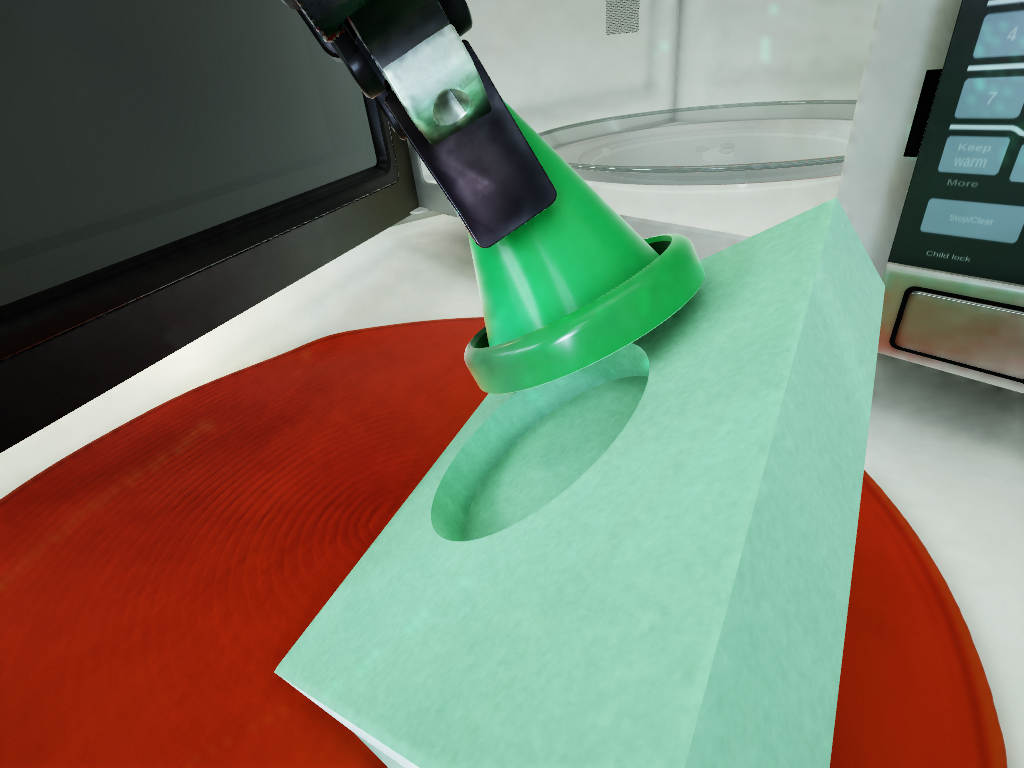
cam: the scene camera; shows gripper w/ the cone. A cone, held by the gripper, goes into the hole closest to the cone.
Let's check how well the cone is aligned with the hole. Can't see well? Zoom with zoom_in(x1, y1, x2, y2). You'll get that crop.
zoom_in(390, 150, 920, 680)
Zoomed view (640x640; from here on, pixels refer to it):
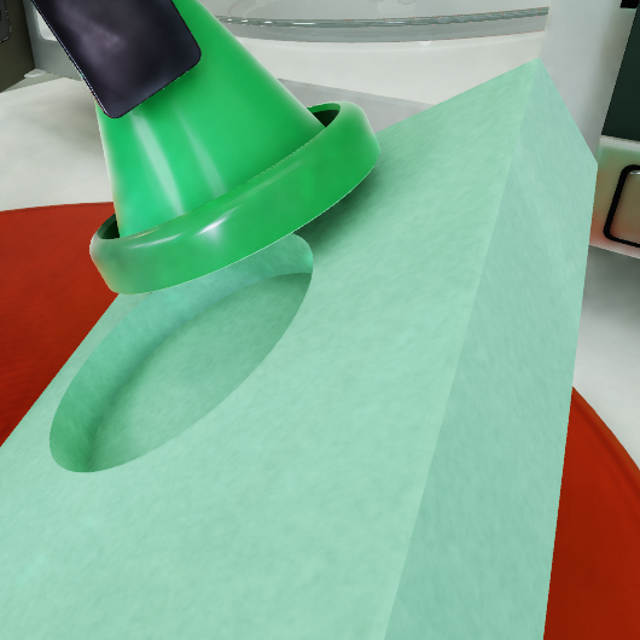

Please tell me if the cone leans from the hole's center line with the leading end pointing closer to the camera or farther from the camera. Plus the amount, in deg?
2° closer

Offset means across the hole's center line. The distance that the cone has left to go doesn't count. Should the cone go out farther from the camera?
No

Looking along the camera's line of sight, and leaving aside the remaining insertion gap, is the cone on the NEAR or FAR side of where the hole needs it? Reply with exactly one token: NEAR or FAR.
FAR

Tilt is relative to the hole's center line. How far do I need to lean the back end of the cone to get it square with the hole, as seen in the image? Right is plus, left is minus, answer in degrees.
-10°

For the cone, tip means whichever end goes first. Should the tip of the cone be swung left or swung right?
It should be swung right.
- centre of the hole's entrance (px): (171, 339)
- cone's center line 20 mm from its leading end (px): (197, 139)
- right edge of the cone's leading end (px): (364, 140)
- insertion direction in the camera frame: [0.63, 0.73, 0.28]
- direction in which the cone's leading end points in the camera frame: [0.48, 0.84, 0.26]
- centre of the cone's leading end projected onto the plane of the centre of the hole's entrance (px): (257, 242)
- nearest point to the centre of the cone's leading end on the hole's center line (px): (146, 311)
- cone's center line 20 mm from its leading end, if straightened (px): (184, 148)
